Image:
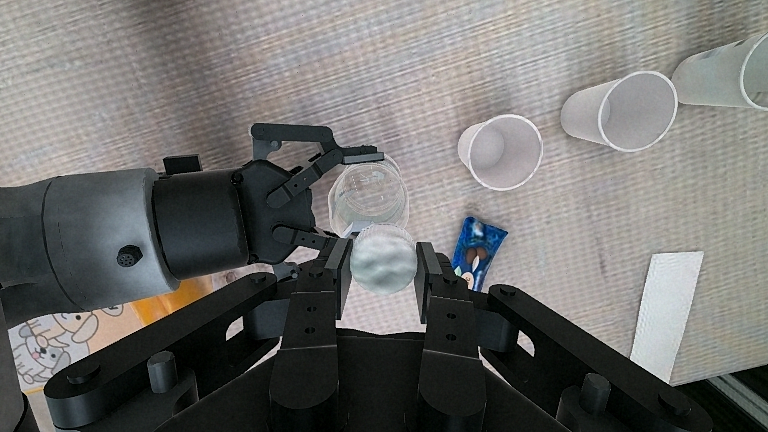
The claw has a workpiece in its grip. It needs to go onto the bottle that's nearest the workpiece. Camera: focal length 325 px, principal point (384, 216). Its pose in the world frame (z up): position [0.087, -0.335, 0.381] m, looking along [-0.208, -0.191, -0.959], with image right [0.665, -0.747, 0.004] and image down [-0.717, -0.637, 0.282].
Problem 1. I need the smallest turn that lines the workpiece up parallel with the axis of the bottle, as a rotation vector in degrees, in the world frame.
[1, 2, 0]

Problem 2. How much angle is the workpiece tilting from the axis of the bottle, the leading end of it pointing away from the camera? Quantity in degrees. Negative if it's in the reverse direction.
-1

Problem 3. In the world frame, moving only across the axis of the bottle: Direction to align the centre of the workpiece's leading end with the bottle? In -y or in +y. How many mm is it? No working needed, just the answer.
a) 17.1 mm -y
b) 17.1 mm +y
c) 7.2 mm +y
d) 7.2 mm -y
c

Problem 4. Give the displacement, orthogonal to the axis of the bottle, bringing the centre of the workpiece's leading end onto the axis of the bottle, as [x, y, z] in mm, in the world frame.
[-9.0, 7.2, 0.0]

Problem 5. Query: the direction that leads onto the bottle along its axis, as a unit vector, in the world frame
[0.00, 0.00, -1.00]

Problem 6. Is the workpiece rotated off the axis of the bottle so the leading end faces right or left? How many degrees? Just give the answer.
1° right

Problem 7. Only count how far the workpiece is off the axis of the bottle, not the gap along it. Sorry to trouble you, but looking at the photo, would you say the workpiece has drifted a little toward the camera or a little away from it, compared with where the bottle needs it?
toward
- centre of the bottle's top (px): (362, 250)
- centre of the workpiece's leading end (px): (384, 251)
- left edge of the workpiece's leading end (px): (353, 248)
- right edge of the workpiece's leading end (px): (415, 253)
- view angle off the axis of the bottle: 23°
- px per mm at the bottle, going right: 1.9
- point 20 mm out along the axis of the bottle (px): (360, 267)
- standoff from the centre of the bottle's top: 5.6 mm
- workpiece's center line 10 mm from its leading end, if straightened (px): (384, 259)
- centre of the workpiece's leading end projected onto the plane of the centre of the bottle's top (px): (384, 247)
